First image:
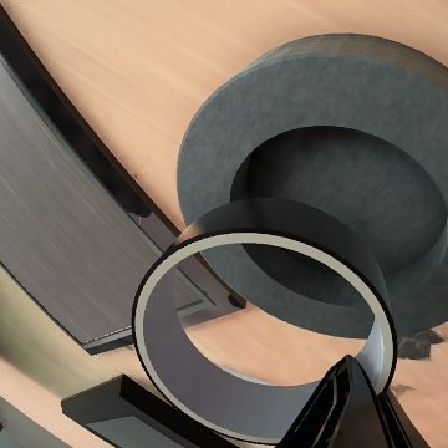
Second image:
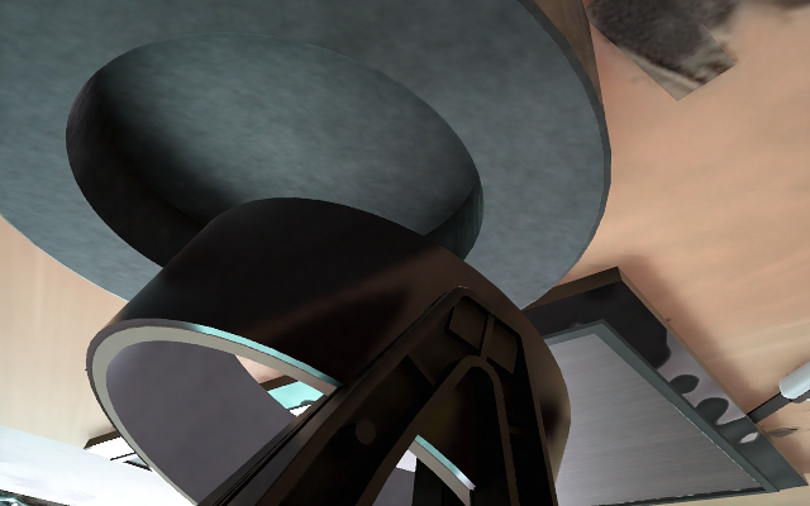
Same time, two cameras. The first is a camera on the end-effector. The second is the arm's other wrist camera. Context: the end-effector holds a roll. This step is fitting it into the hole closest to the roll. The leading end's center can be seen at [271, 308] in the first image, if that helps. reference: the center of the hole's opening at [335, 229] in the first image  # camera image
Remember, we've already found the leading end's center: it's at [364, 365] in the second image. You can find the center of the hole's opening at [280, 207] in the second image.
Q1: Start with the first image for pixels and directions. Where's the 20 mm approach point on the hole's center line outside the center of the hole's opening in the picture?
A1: [322, 265]
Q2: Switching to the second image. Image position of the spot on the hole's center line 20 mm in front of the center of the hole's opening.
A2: [261, 286]
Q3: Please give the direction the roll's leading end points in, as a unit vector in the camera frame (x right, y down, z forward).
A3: [0.40, -0.63, 0.67]
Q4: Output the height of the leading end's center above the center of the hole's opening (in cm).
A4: 2.72
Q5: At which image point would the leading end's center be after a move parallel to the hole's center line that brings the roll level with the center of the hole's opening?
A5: [377, 259]
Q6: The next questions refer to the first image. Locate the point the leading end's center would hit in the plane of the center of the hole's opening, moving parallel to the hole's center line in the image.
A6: [292, 259]
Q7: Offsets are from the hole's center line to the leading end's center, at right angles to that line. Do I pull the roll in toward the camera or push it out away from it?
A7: Pull it in toward the camera, 23.5 mm.
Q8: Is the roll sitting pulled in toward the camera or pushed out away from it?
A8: Pushed out away from the camera, 23.5 mm.
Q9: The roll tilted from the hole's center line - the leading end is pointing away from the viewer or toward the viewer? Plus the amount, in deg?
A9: 21° away
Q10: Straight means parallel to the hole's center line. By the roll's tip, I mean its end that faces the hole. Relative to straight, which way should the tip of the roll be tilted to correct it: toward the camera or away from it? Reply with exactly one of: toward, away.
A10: toward
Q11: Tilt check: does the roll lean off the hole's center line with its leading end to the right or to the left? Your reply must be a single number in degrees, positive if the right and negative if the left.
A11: -5
